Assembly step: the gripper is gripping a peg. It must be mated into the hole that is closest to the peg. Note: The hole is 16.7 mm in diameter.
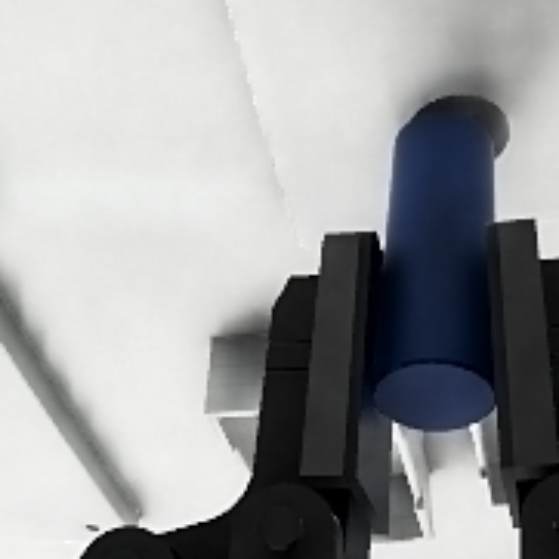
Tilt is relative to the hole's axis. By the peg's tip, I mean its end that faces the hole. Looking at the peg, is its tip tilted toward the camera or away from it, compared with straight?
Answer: away

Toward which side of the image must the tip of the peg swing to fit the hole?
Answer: Left

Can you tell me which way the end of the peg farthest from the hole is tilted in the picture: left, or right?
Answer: Left

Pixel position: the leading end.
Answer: (444, 148)

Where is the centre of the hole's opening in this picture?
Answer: (458, 135)

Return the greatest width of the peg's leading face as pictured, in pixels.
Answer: 101 px

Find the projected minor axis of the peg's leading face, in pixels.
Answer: 75 px

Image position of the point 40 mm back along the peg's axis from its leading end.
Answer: (436, 344)

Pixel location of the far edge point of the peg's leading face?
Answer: (448, 185)

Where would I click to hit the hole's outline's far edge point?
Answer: (462, 172)

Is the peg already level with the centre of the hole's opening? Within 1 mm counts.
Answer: No

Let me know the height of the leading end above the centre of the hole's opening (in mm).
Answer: 3.9 mm

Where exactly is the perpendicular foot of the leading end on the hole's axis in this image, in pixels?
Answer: (460, 151)

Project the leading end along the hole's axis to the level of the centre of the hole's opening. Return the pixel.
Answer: (442, 132)

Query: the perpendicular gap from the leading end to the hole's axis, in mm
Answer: 2.8 mm

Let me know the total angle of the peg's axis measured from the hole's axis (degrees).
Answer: 5°
